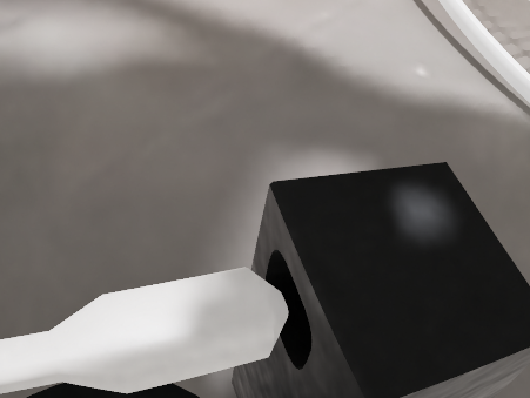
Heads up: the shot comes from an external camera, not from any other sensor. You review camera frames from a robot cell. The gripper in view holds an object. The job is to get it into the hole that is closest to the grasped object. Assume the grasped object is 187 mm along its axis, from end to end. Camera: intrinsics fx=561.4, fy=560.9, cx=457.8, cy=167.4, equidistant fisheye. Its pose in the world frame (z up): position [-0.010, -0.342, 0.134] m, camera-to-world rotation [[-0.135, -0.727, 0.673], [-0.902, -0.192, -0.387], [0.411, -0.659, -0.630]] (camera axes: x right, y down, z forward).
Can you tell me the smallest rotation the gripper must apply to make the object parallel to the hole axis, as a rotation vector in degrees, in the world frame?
[-1, -1, -2]
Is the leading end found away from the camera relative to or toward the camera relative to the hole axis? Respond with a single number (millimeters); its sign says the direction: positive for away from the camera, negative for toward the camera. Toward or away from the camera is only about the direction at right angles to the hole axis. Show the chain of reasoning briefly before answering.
Leading end at (281, 306), hole at (286, 310)
Gap along the axis ≈ 2.3 mm
Pushed straight in, it lands at (296, 303)
Its miss has a component of 11.9 px toward the camera
Scale that way ≈ 2.14 px/mm
Offset = 11.9 / 2.14 = 5.6 mm
Answer: -5.6
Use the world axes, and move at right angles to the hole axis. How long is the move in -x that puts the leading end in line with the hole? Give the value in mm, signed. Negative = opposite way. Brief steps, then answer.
Move down in the image ≈ 0.7 mm, along [-0.84, -0.34, -0.42]
Move away from the camera ≈ 5.6 mm, along [0.39, 0.16, -0.91]
x: 0.7 × -0.84 + 5.6 × 0.39 = 1.6 mm
Answer: -1.6
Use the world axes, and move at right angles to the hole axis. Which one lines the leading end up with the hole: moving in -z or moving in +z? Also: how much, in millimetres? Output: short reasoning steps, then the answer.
Move down in the image ≈ 0.7 mm, along [-0.84, -0.34, -0.42]
Move away from the camera ≈ 5.6 mm, along [0.39, 0.16, -0.91]
z: 0.7 × -0.42 + 5.6 × -0.91 = -5.4 mm
Answer: -z, 5.4 mm
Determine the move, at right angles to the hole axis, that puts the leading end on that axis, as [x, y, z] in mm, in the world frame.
[1.5, 0.6, -5.4]
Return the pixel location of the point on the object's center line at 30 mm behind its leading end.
(70, 353)
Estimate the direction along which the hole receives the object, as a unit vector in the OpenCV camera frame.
[0.79, -0.10, 0.61]
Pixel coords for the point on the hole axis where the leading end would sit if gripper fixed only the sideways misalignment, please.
(272, 313)
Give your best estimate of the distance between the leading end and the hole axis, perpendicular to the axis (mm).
5.6 mm
